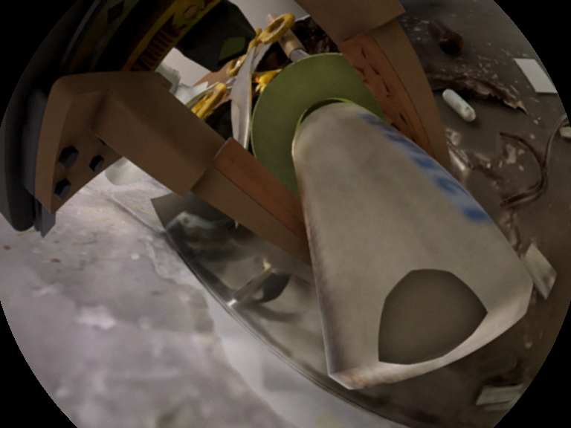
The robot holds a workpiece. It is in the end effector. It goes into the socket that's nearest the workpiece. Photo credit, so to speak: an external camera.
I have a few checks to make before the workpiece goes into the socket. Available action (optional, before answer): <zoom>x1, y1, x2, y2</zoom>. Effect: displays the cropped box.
<zoom>210, 0, 560, 350</zoom>
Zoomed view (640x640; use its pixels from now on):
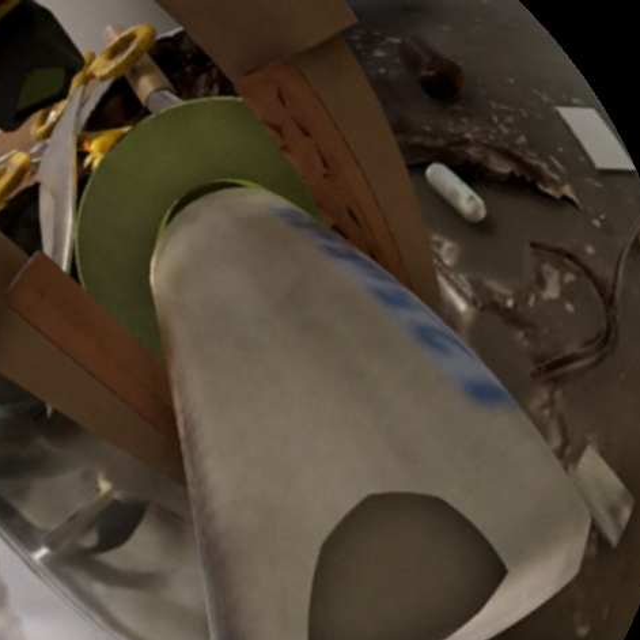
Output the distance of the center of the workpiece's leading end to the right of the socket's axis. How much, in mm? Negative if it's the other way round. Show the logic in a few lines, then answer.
Leading end at (238, 271), socket at (231, 254)
Gap along the axis ≈ 16.3 mm
Pushed straight in, it lands at (229, 255)
Its miss has a component of 1.6 px to the left
Scale that way ≈ 4.71 px/mm
Offset = 1.6 / 4.71 = 0.3 mm
Answer: -0.3
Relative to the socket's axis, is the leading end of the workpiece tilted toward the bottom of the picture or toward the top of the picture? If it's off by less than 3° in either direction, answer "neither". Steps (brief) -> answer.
Leading end at (238, 271)
30 mm back along its center line: (304, 390)
If it were straight, that would be at (270, 341)
The difference has a component of 50.1 px toward the bottom of the picture
At about 8.89 px/mm, that's 50.1 / 8.89 = 5.6 mm
Its rear end leans asin(5.6 / 30) = 11° that way, so its leading end points toward the top of the picture
Answer: up
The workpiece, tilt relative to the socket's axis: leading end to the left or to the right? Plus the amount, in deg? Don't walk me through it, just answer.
left, 10°
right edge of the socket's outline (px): (304, 262)
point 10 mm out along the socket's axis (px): (236, 263)
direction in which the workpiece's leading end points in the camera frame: [-0.03, -0.67, 0.74]
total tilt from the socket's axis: 15°
